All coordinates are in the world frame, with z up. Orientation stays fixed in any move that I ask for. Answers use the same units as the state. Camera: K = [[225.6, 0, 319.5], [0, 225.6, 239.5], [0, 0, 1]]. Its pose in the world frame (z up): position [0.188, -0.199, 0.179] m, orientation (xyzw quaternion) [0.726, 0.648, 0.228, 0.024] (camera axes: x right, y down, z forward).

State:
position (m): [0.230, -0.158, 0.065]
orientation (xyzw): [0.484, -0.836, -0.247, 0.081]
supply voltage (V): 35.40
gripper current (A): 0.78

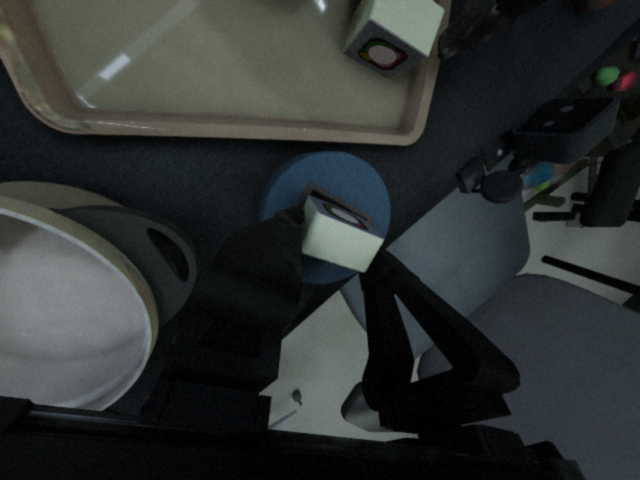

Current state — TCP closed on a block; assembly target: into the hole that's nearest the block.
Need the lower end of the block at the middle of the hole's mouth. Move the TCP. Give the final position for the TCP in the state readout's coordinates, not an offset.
[0.233, -0.155, 0.061]
